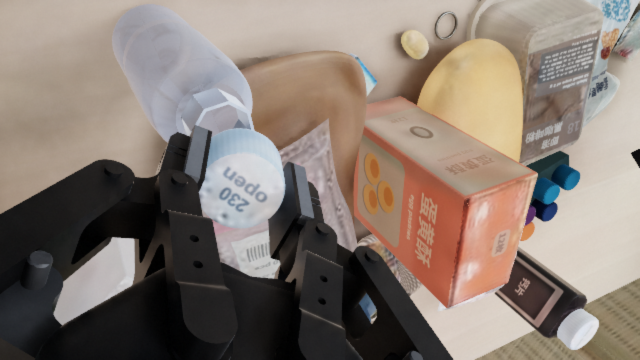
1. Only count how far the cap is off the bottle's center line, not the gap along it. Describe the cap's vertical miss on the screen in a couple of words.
Too far down
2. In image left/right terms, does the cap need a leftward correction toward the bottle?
No
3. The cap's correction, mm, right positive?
0.7 mm
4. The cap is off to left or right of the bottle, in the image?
Left
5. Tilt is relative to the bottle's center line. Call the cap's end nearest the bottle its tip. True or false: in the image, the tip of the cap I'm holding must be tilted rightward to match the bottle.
False
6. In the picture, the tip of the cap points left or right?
right
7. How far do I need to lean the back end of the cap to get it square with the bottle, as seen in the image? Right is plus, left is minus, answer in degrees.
17°
